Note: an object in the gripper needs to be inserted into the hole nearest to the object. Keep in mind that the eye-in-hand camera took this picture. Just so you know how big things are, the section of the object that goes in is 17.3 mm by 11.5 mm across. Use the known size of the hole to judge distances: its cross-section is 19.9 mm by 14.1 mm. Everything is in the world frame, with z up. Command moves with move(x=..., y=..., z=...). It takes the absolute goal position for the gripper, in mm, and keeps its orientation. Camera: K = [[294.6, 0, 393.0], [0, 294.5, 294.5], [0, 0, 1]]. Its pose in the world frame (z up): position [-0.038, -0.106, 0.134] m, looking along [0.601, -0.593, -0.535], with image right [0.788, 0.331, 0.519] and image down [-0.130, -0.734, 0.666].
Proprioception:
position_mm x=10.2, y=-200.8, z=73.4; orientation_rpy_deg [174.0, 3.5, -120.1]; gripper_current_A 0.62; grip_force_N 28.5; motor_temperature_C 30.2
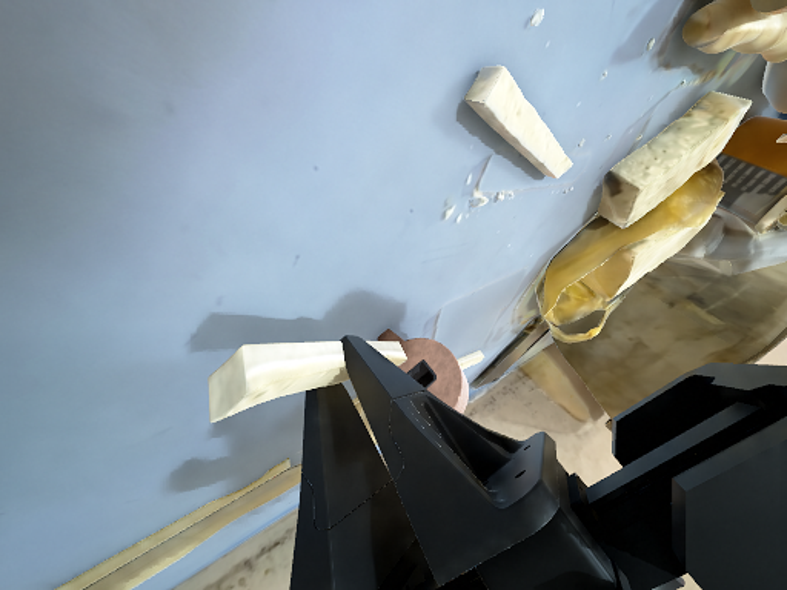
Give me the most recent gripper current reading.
0.62 A
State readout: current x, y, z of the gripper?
x=10.2, y=-200.8, z=73.4
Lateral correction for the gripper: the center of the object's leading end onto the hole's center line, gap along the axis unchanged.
move(x=10.7, y=-200.3, z=80.8)
